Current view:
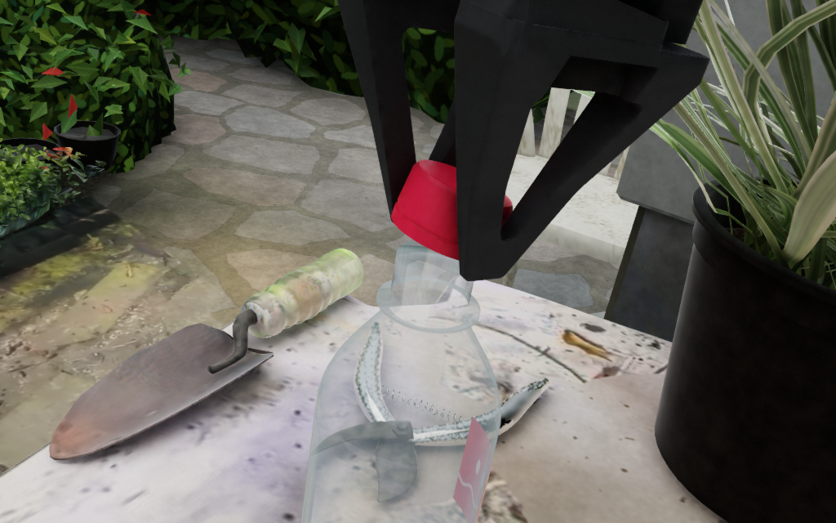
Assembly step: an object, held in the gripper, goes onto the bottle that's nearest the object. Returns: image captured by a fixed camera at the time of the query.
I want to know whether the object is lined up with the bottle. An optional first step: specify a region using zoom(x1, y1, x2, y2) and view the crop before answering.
zoom(330, 150, 520, 340)
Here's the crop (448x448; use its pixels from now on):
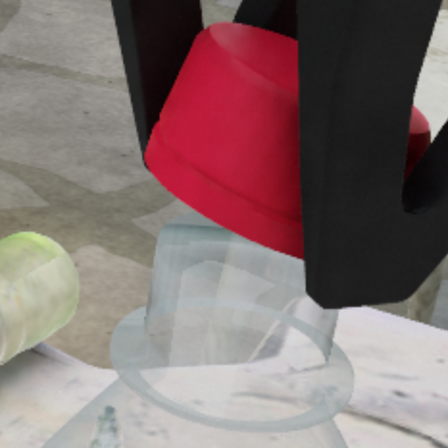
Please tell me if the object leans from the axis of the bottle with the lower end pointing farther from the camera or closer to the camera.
closer
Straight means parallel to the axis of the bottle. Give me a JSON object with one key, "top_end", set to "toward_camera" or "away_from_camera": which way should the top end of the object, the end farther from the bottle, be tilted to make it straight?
{"top_end": "toward_camera"}
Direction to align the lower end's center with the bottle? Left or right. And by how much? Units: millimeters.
0.2 mm right
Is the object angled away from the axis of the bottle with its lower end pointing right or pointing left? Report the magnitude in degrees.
14° left
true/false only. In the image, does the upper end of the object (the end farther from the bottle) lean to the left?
false
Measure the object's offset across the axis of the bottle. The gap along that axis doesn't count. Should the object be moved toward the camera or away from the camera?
away from the camera
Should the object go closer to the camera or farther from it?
Farther
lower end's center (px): [261, 203]
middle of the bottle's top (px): [253, 252]
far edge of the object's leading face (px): [264, 167]
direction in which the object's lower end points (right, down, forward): [-0.40, 0.86, 0.32]
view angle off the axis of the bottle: 64°
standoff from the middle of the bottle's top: 8.9 mm
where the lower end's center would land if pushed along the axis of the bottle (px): [249, 266]
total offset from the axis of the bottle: 4.2 mm
